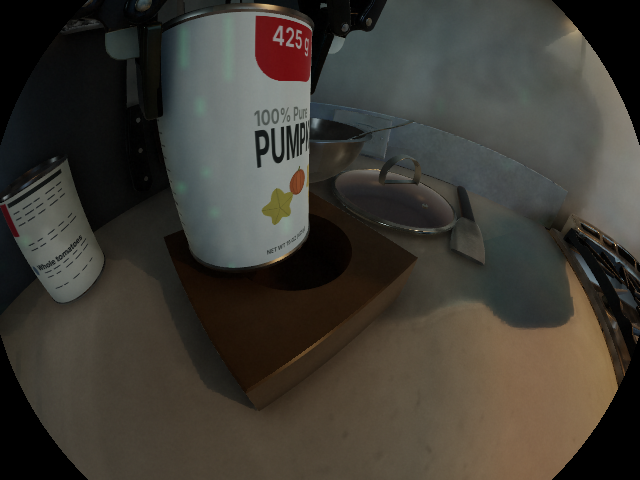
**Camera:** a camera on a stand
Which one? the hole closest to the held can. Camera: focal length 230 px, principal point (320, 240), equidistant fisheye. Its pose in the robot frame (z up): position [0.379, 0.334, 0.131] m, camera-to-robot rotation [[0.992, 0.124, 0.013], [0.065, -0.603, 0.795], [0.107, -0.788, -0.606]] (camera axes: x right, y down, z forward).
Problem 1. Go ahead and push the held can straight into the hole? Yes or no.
No. Tilt the held can's tail end 4° right, pivoting on its bottom. Move the held can 26.3 mm right and 5.4 mm towards the camera. Then slide it straight in.
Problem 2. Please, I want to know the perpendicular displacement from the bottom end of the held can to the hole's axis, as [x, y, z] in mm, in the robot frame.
[26.8, 1.6, 0.0]
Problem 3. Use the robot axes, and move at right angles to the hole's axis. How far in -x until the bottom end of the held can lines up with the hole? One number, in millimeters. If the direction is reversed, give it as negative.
-26.8
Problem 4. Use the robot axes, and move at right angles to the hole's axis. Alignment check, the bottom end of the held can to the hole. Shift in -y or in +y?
+y
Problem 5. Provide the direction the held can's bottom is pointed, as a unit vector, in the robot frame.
[0.07, 0.00, -1.00]
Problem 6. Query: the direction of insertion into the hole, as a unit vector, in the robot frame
[0.00, 0.00, -1.00]
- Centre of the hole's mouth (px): (290, 242)
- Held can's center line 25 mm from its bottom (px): (242, 192)
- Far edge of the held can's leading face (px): (251, 200)
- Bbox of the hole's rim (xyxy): [229, 211, 351, 290]
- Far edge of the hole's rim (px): (286, 211)
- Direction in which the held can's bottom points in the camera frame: [-0.03, 0.80, 0.60]
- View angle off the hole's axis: 51°
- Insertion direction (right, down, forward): [-0.11, 0.79, 0.61]
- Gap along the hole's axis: 7.4 mm
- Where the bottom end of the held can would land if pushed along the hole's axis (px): (248, 238)
